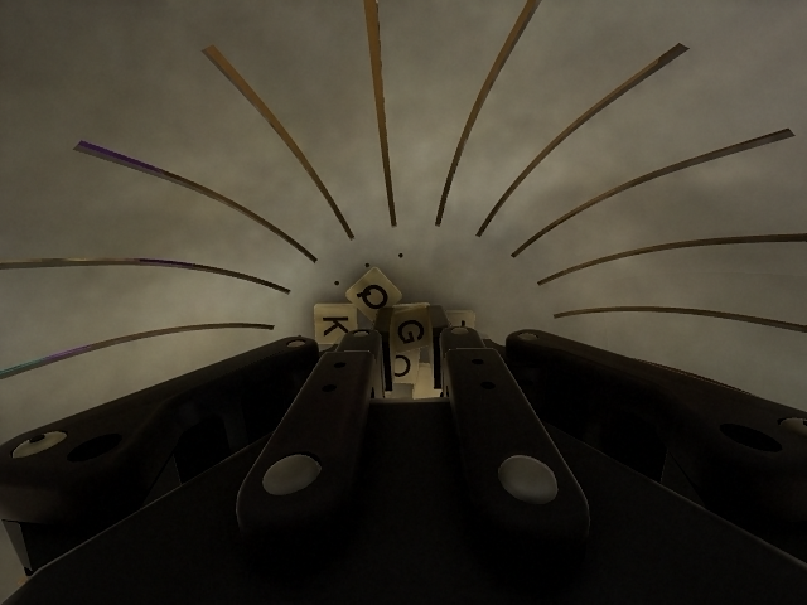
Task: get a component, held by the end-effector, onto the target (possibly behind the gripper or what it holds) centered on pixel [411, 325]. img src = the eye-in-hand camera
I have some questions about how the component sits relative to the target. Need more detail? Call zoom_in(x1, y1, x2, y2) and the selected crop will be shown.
zoom_in(350, 250, 480, 380)
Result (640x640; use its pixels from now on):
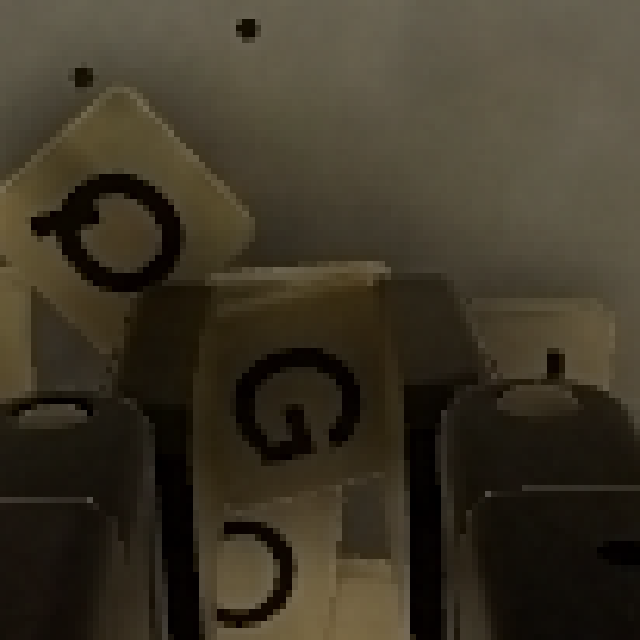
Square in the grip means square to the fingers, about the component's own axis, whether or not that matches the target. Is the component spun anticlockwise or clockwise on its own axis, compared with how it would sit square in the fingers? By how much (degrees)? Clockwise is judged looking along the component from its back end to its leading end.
Anticlockwise, 13°
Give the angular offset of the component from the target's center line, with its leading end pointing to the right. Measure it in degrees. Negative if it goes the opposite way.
+4
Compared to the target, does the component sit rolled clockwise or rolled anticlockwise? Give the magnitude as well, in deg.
Anticlockwise, 12°
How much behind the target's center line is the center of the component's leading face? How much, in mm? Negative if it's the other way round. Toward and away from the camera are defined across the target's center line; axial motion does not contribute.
+0.3
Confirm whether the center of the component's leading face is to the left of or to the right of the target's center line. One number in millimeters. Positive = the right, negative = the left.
-0.4
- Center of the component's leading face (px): (297, 383)
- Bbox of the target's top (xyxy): [192, 269, 403, 475]
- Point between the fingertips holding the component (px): (297, 383)
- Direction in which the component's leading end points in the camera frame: [0.01, -0.27, 0.96]
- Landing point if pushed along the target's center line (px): (296, 378)
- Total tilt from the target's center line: 4°
